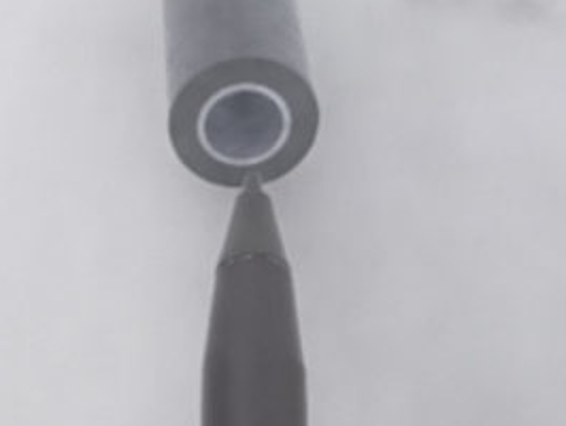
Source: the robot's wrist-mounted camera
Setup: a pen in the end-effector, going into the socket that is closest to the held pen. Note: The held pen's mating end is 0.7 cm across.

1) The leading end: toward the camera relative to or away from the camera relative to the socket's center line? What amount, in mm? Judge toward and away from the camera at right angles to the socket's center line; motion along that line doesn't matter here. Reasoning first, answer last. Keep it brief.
Leading end at (252, 171), socket at (243, 125)
Gap along the axis ≈ 11.8 mm
Pushed straight in, it lands at (243, 101)
Its miss has a component of 24.1 px toward the camera
Scale that way ≈ 8.61 px/mm
Offset = 24.1 / 8.61 = 2.8 mm
So: toward, 2.8 mm

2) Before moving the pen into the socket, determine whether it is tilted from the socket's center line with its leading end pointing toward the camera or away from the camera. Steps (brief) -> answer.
If it were straight, the pen would be seen about 36° from end-on
It's seen about 50° from end-on
Its rear end leans 50 - 36 = 14° away from the camera, so its leading end points toward the camera
So: toward

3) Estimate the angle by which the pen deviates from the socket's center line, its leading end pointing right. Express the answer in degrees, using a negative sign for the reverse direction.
+5
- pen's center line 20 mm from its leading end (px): (253, 357)
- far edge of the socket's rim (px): (248, 159)
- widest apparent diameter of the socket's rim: 80 px
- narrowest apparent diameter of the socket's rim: 68 px
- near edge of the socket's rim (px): (239, 90)
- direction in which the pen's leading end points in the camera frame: [0.02, -0.90, 0.43]
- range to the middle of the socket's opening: 12.1 cm
